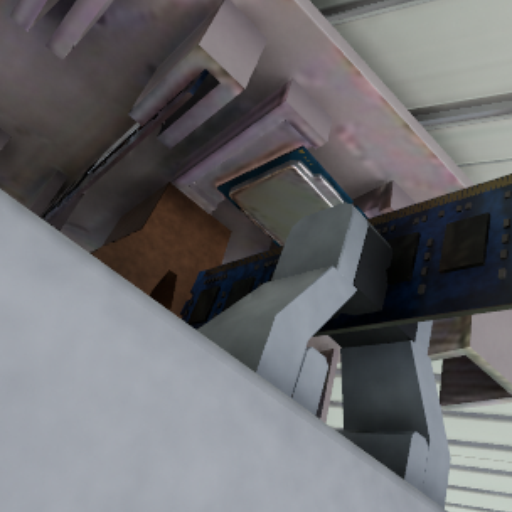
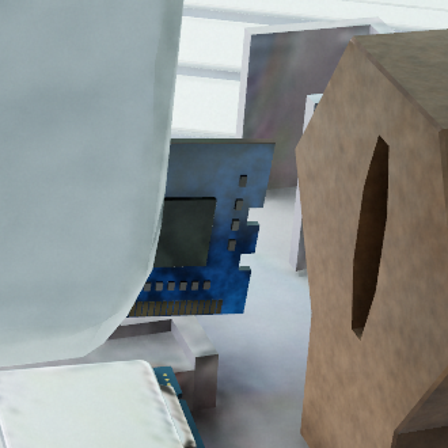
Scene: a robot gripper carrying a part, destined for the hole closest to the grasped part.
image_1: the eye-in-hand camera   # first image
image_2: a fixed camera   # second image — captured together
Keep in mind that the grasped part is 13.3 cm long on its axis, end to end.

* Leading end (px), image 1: (182, 312)
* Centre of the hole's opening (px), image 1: (154, 314)
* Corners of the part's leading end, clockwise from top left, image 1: (199, 272), (202, 274), (164, 356), (161, 354)
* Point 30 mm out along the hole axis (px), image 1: (208, 291)
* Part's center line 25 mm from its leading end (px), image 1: (235, 300)
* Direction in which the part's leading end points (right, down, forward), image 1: [-0.66, 0.21, 0.72]
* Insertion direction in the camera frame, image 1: [-0.65, 0.30, 0.70]
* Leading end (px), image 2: (257, 228)
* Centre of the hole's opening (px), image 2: (369, 241)
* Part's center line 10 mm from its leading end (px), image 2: (195, 229)
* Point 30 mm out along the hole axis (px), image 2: (190, 263)
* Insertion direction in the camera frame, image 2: [0.93, -0.13, 0.34]
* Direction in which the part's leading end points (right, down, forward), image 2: [0.94, -0.03, 0.34]
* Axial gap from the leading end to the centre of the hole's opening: 19.5 mm
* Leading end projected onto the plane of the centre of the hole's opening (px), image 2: (373, 215)
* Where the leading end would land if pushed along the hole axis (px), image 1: (149, 326)
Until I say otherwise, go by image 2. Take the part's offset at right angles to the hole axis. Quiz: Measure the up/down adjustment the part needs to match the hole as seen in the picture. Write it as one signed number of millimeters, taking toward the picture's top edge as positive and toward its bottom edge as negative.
-4.0 mm
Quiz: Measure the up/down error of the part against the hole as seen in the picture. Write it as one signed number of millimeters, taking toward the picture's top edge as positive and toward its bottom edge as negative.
+4.0 mm
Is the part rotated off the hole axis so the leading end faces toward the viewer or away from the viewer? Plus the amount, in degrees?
0°
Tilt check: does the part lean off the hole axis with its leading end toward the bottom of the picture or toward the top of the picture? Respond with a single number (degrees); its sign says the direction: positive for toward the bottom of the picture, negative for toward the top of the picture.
6
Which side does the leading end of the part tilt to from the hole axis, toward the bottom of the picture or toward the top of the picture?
Down
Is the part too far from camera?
No
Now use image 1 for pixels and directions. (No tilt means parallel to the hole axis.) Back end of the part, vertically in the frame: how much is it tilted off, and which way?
5°, down
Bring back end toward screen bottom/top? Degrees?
Toward screen top, 5°
